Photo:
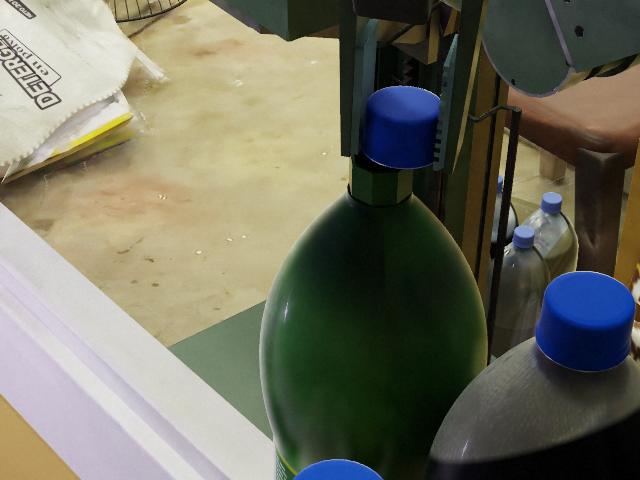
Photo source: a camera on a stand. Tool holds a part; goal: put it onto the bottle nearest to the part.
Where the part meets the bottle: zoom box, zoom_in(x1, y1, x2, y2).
zoom_in(290, 30, 490, 230)
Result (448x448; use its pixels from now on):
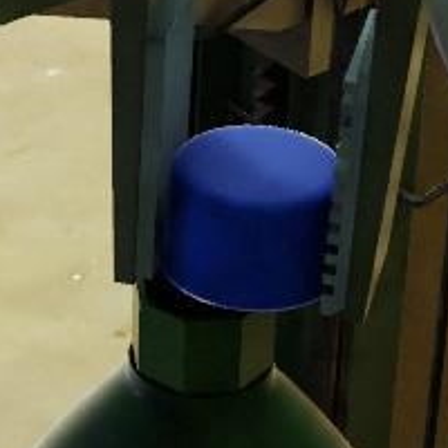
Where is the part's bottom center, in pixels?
(251, 259)
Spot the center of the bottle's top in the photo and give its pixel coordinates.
(204, 280)
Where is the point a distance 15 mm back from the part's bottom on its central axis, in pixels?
(258, 183)
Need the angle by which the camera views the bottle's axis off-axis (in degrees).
56.2°
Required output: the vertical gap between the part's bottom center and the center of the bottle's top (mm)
6 mm
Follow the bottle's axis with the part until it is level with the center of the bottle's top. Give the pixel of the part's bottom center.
(250, 288)
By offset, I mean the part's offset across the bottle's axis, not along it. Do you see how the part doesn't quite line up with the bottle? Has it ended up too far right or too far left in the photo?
It's ended up too far right.
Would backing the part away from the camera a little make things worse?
No
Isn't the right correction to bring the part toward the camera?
No
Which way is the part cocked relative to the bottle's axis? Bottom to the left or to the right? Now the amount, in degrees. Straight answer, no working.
Left, 1.3°
